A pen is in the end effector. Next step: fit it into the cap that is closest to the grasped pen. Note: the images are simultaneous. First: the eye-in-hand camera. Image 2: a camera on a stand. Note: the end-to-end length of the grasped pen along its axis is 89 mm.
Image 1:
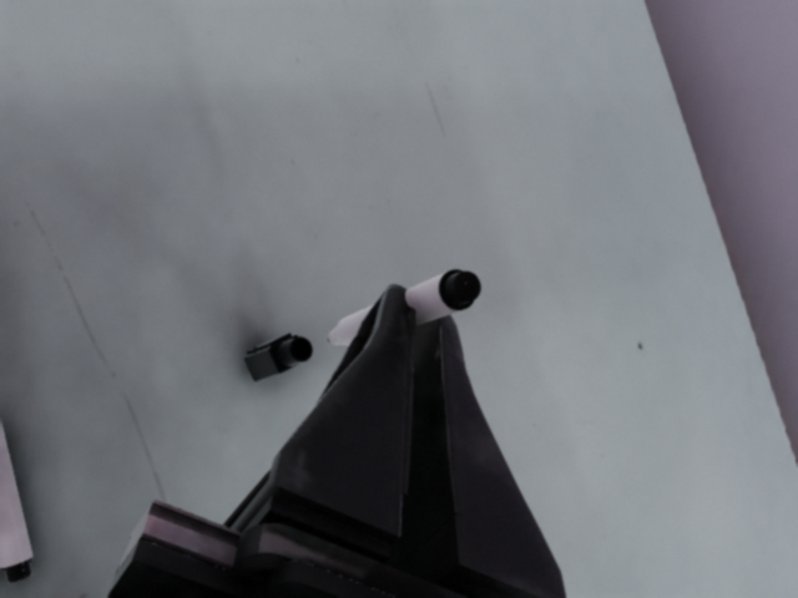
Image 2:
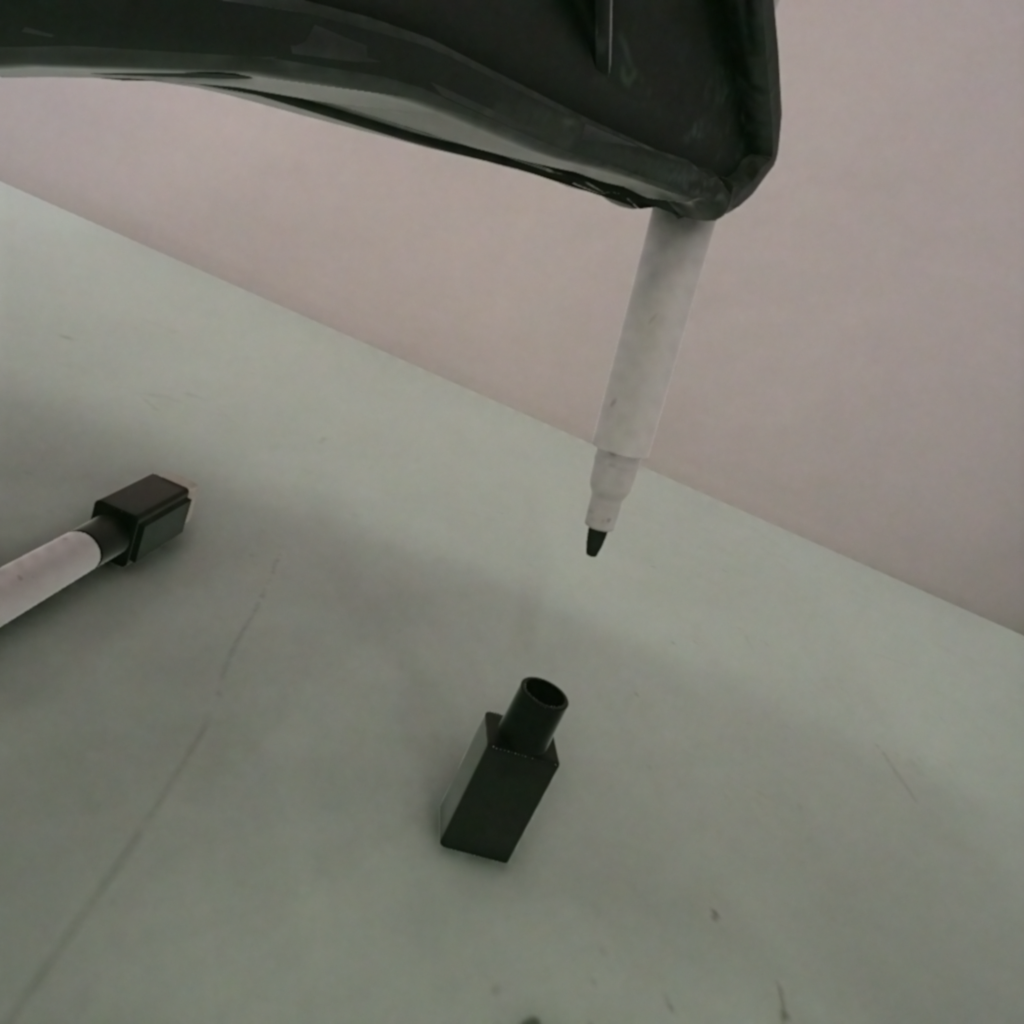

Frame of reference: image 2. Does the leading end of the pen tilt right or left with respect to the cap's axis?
right
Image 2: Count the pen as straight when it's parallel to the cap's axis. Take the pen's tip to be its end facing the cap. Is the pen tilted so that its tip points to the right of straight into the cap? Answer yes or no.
yes
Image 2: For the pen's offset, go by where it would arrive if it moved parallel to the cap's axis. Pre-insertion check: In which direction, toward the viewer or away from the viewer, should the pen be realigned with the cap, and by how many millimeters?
Away from the viewer, 1 mm
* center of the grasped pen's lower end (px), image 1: [330, 339]
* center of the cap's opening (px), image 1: [301, 349]
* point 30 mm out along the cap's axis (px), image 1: [343, 333]
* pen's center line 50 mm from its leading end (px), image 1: [393, 314]
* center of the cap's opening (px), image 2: [545, 692]
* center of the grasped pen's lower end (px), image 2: [591, 555]
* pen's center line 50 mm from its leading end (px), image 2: [677, 237]
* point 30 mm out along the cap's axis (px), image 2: [620, 544]
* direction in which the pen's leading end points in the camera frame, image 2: [-0.22, 0.93, 0.31]
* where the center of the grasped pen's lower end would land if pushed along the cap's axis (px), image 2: [526, 686]
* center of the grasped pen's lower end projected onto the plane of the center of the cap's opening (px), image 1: [293, 353]
